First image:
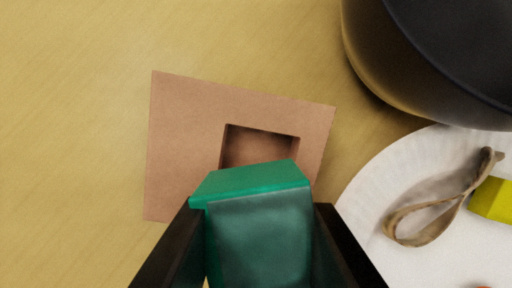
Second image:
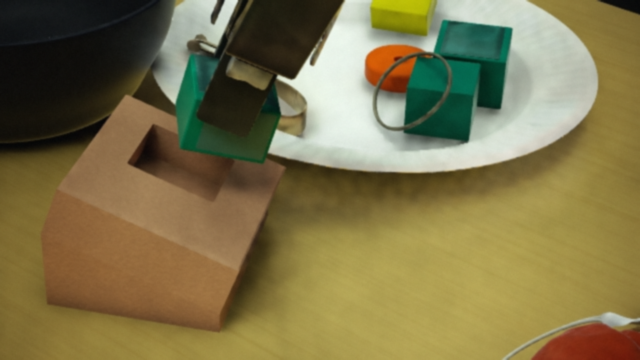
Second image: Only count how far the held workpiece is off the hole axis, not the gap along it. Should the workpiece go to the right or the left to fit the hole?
It should go to the left.
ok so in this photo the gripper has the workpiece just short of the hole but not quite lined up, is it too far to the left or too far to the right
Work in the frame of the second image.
too far to the right
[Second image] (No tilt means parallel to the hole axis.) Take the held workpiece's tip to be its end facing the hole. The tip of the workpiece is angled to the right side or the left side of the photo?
It is angled to the right side.
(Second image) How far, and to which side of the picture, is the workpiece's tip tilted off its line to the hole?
4° to the right
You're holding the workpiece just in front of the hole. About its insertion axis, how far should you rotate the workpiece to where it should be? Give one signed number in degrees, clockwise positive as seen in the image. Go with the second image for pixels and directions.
+20°
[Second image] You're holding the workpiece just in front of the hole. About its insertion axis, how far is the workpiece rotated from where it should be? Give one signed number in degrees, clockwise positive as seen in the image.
-20°
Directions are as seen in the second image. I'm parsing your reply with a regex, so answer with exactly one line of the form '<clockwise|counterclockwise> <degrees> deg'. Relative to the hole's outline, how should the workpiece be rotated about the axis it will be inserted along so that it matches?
clockwise 20 deg
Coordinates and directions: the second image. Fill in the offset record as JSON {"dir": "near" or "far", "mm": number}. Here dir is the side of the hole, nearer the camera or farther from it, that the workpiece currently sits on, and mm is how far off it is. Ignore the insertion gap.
{"dir": "far", "mm": 1.3}
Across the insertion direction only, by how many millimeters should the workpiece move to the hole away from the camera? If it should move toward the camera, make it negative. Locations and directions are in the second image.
-1.3 mm
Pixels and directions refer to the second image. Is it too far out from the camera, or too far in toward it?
Too far out from the camera, 1.3 mm.
